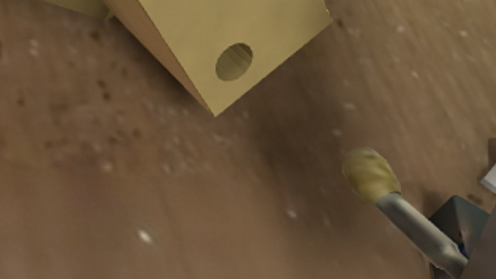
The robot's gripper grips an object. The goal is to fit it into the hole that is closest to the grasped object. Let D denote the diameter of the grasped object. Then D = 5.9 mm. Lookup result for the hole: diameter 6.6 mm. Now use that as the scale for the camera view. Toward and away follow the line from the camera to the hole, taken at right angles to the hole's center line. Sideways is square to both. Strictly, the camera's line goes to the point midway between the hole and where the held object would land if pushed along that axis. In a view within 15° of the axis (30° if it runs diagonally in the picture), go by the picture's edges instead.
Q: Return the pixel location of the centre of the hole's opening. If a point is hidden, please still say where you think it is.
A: (234, 62)
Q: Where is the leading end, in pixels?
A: (349, 156)
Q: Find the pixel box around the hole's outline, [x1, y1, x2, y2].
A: [215, 43, 252, 81]
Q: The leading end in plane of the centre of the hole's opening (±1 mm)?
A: no
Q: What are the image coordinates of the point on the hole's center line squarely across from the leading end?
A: (343, 165)
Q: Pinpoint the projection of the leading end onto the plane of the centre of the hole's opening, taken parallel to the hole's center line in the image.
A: (239, 53)
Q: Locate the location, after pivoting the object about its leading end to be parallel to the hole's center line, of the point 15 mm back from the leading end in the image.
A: (421, 222)
